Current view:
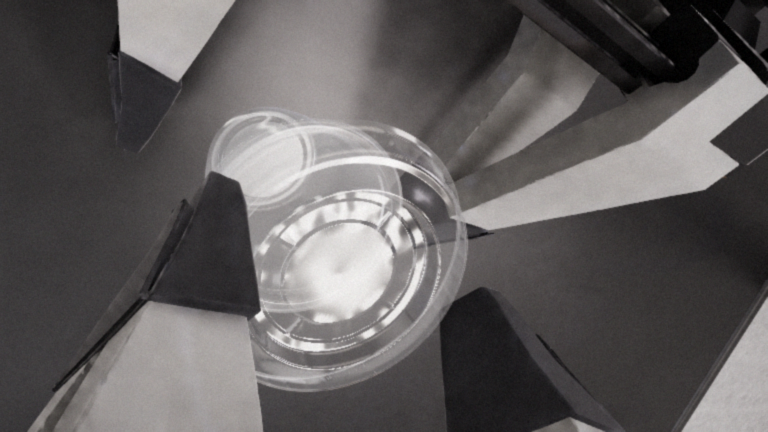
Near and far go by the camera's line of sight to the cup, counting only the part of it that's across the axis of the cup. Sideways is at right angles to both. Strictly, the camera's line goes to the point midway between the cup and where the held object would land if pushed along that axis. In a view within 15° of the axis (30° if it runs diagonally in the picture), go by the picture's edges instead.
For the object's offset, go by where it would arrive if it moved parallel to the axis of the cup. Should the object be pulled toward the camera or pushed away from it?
pushed
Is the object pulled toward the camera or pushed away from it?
pulled
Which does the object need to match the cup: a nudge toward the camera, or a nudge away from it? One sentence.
It needs a nudge away from the camera.
